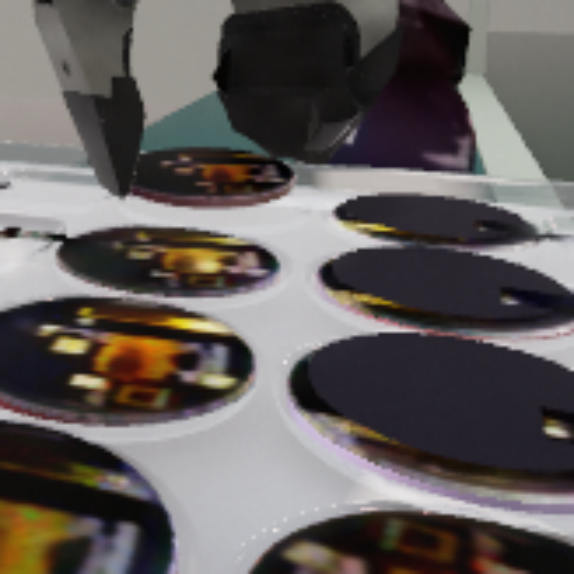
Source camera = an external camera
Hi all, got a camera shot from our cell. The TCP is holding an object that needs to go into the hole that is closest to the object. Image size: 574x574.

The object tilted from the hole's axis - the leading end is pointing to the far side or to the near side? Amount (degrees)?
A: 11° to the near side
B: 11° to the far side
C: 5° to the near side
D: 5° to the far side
D

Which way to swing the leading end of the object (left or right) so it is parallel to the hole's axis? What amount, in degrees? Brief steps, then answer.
Leading end at [204, 181]
10 mm back along its center line: [204, 144]
If it were straight, that would be at [205, 143]
The difference has a component of 0.9 px left
At about 3.89 px/mm, that's 0.9 / 3.89 = 0.2 mm
Its top leans asin(0.2 / 10) = 1° that way, so its leading end points right
Final answer: Left, 1°
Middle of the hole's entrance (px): [211, 200]
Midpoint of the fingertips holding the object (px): [204, 183]
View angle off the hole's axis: 76°
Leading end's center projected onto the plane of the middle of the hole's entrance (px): [204, 196]
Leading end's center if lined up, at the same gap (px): [212, 184]
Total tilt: 5°
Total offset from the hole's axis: 4.3 mm
